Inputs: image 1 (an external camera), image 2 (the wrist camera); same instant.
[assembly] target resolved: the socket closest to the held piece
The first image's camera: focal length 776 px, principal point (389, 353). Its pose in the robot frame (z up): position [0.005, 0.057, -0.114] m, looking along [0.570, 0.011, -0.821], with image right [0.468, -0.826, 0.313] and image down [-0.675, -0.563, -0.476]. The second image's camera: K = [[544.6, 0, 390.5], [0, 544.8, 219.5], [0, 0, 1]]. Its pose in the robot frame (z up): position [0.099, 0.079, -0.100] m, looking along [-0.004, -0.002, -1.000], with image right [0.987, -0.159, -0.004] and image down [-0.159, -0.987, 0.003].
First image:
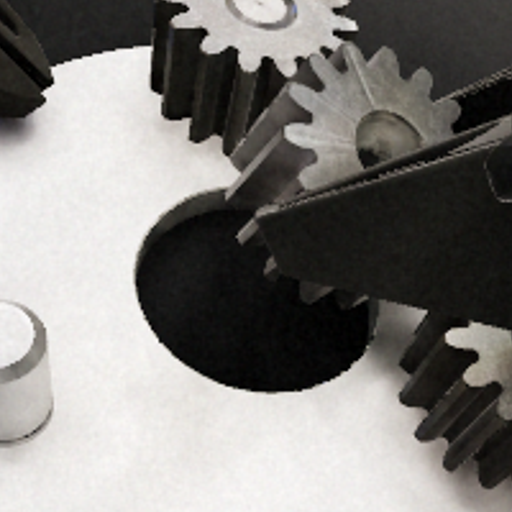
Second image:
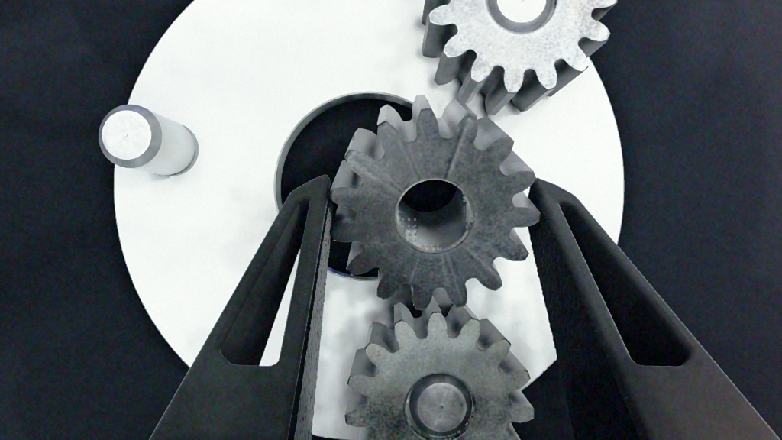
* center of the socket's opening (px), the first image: (263, 282)
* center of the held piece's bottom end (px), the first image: (324, 209)
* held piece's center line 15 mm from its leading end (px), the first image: (361, 178)
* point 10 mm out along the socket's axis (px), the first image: (272, 254)
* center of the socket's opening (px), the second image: (368, 186)
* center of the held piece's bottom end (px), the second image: (426, 182)
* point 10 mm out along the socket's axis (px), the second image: (366, 183)
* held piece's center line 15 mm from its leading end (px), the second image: (430, 200)
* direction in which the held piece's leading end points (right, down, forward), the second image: [0.01, -0.32, 0.95]
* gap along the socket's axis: 1.3 cm
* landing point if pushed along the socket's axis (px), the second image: (423, 185)
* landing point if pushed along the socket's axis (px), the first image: (309, 246)

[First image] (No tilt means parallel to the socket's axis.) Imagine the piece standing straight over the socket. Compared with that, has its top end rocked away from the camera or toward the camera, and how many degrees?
Toward the camera, 9 degrees.

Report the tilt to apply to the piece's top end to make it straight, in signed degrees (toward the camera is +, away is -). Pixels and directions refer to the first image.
-9°

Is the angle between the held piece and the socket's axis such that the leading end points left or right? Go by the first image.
left

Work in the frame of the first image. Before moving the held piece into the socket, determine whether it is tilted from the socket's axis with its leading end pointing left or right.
left

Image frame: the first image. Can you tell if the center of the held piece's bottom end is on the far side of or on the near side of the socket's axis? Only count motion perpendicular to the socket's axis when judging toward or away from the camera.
far side

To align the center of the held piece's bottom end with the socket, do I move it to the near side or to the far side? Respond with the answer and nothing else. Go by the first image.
near side

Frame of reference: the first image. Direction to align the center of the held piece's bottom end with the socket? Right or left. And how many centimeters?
0.7 cm left

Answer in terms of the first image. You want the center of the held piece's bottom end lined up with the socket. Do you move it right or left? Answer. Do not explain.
left

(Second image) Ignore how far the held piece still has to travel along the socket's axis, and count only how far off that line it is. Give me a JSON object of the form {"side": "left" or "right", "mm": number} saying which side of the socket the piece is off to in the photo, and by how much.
{"side": "right", "mm": 15}

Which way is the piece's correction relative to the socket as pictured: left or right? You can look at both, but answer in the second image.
Left
